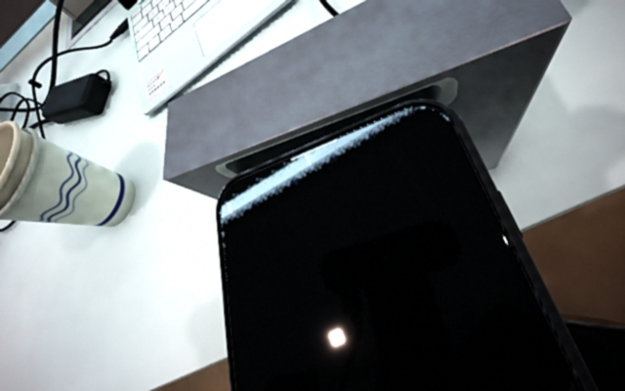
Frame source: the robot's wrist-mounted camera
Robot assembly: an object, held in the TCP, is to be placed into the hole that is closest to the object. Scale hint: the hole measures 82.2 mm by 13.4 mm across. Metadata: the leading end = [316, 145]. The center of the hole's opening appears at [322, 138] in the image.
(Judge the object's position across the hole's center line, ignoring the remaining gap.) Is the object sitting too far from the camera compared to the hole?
No
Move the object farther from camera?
Yes
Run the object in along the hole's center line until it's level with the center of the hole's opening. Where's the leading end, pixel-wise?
[313, 125]
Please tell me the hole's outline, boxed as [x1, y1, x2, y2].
[228, 85, 441, 175]
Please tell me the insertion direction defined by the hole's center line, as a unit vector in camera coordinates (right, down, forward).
[-0.13, -0.92, 0.36]
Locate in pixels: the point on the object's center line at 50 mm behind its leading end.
[356, 308]
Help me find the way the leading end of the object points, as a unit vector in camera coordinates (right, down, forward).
[-0.21, -0.91, 0.37]
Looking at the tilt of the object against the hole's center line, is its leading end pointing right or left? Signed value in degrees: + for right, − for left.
-4
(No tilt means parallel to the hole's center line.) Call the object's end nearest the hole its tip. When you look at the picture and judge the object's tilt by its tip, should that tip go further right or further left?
The tip should go further right.
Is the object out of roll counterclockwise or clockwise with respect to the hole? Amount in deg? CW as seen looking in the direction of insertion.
0°
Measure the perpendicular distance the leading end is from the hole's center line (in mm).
9 mm
